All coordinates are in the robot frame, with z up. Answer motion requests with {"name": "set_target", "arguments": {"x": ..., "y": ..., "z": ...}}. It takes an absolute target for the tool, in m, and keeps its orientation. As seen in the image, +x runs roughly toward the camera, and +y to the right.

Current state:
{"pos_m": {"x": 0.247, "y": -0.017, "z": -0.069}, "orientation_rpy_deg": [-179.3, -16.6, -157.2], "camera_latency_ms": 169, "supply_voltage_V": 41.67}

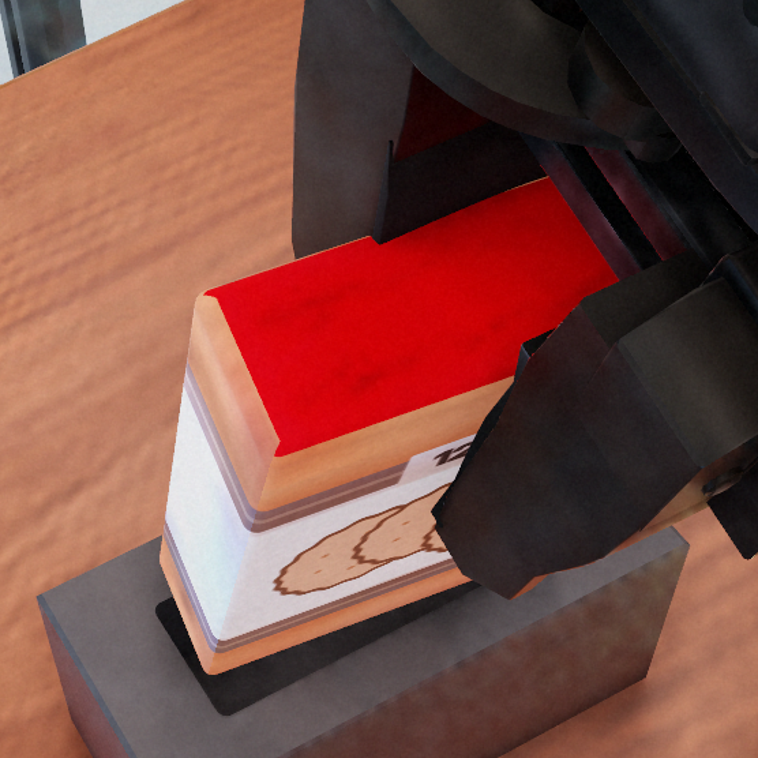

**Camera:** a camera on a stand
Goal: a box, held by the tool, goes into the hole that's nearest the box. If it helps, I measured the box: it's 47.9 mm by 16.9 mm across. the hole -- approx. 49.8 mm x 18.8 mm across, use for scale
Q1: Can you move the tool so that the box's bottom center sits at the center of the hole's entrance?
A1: {"name": "set_target", "arguments": {"x": 0.247, "y": -0.017, "z": -0.073}}
